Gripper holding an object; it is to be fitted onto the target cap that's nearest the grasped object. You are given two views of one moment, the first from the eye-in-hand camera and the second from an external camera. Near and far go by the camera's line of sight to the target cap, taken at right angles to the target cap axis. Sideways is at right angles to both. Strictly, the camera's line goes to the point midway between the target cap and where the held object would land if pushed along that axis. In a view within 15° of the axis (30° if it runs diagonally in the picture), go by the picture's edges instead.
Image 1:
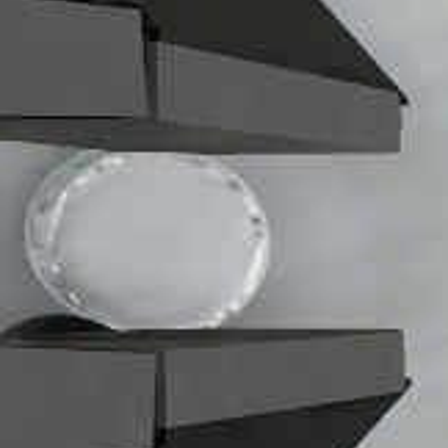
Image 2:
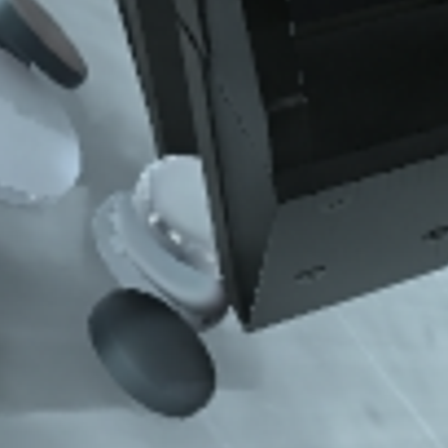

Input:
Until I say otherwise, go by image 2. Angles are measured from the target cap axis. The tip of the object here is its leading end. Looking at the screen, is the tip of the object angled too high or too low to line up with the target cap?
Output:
Too low
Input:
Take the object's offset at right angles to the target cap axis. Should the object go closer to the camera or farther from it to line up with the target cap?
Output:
Closer
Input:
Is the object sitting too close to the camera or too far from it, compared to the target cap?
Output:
Too far
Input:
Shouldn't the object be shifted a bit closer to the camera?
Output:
Yes
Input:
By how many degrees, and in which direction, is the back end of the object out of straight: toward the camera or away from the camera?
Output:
9.9°, toward the camera
